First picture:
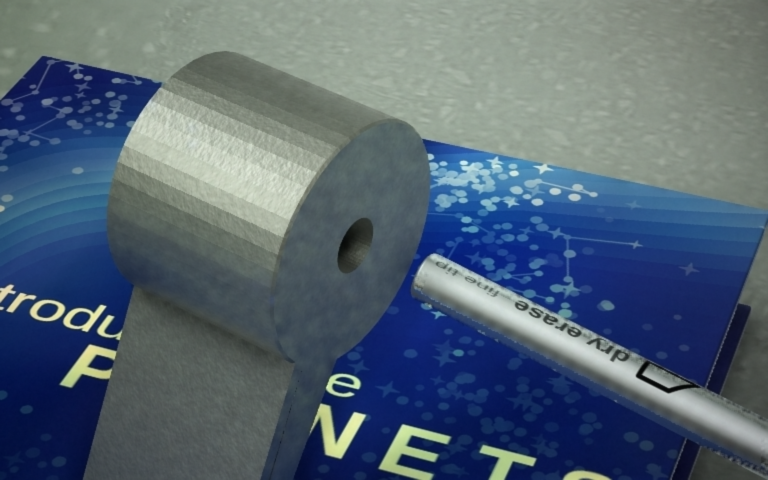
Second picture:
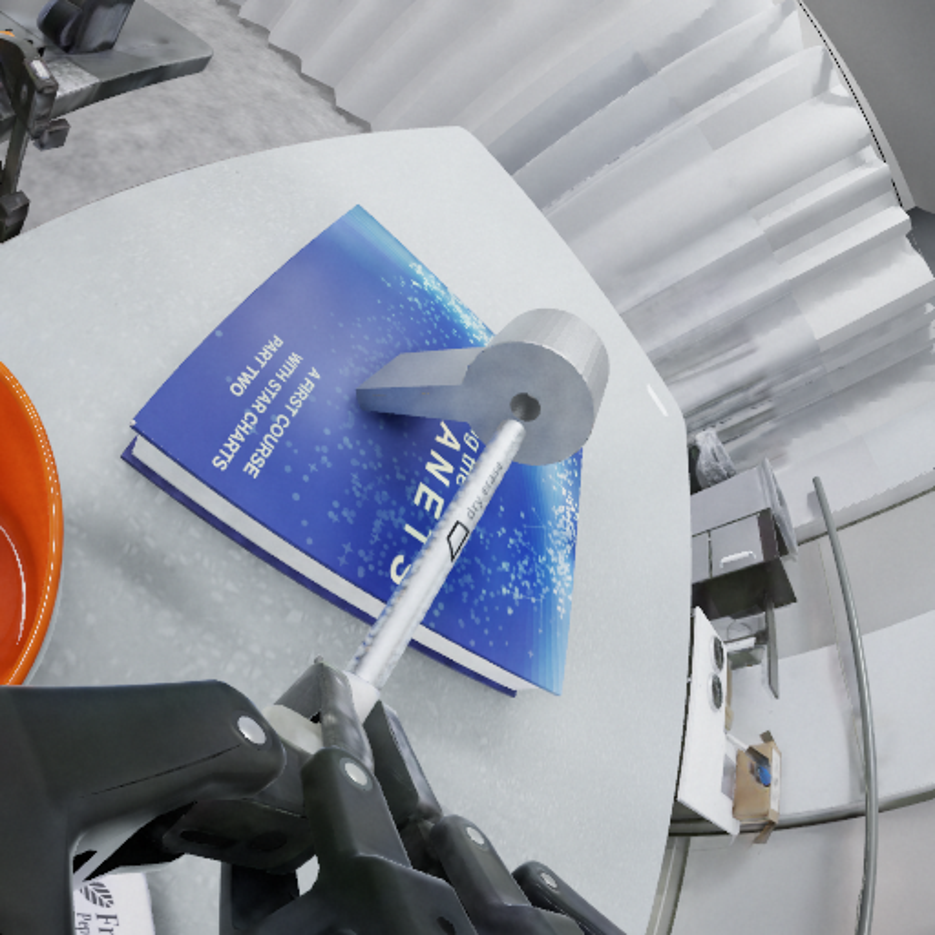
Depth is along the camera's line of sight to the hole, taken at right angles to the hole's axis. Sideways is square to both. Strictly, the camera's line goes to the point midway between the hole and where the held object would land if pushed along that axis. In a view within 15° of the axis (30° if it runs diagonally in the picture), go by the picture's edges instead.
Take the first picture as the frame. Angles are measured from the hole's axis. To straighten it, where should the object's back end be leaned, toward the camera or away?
It should be leaned toward the camera.

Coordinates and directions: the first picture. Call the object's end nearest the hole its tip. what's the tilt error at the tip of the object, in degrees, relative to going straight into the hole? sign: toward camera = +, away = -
+8°

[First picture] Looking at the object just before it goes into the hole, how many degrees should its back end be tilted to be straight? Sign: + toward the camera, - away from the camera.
+8°

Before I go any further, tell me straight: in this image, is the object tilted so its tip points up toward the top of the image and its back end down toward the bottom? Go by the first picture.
Yes

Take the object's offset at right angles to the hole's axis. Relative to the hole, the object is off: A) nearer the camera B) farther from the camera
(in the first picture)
B

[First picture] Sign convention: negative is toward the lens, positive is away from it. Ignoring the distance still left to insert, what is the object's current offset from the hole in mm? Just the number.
0.7

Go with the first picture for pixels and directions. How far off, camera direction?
0.7 mm too far from the camera.
